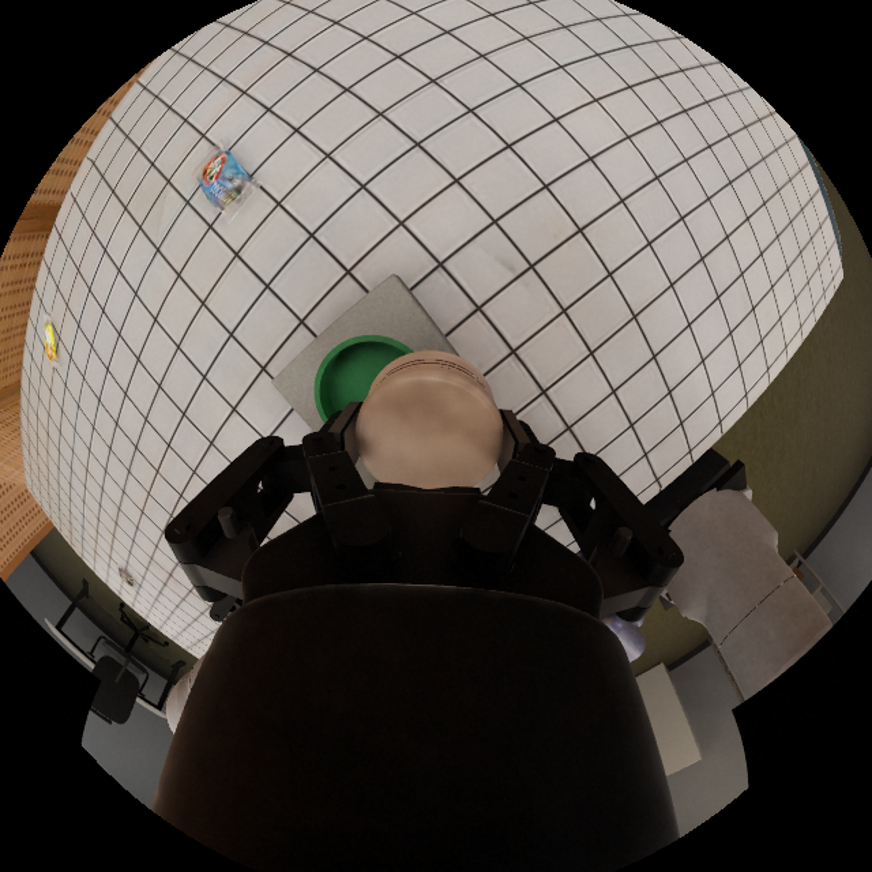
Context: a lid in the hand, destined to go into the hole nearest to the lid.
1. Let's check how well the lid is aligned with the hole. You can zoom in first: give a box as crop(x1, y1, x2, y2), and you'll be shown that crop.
crop(230, 210, 640, 620)
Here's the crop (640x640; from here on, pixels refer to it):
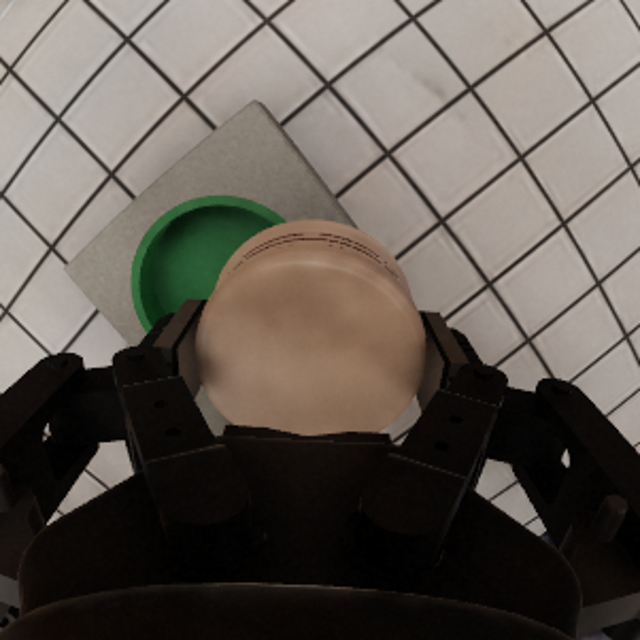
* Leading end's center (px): (312, 315)
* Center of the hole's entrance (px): (221, 291)
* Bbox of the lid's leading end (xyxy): [213, 218, 412, 396]
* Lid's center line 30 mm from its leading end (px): (310, 366)
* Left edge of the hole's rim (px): (140, 268)
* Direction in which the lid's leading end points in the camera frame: [0.01, -0.52, 0.85]
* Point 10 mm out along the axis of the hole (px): (216, 299)
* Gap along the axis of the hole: 30.2 mm
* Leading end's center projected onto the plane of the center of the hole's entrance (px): (312, 287)
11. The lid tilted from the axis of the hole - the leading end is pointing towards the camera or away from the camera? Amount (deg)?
Towards, 6°
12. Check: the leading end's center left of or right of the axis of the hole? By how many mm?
Right, 33.1 mm
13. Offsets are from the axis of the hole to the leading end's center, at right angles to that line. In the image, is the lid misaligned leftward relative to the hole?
No
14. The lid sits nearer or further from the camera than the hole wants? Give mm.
Nearer, 11.6 mm.
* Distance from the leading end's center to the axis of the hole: 35.1 mm
